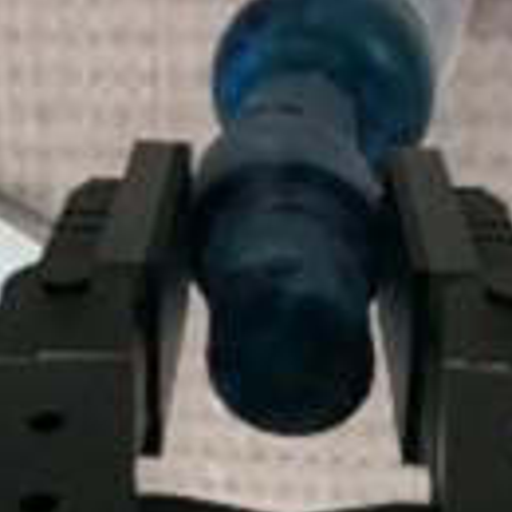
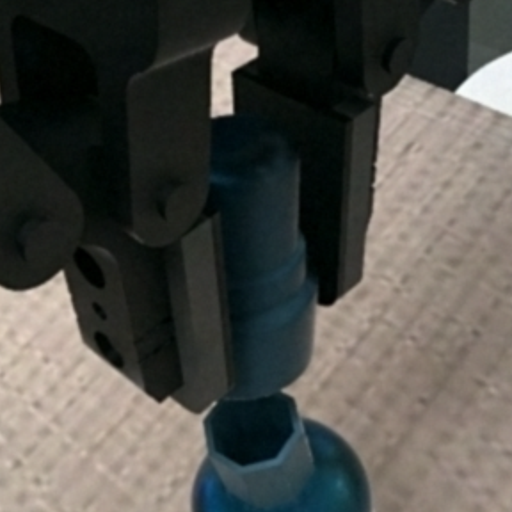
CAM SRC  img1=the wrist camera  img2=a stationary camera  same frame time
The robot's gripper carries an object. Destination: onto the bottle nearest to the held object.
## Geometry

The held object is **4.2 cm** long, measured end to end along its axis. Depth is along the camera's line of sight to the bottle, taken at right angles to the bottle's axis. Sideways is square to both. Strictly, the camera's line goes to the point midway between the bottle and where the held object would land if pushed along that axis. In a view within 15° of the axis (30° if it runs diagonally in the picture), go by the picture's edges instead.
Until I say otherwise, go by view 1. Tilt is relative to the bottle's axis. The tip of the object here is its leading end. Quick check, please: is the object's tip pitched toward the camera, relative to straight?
No

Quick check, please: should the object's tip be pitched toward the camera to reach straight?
Yes

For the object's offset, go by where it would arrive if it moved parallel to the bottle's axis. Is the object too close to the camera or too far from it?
Too close

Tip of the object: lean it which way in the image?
Right

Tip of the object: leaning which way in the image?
Left

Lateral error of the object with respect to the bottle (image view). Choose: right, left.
Right

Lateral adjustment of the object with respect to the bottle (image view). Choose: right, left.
Left
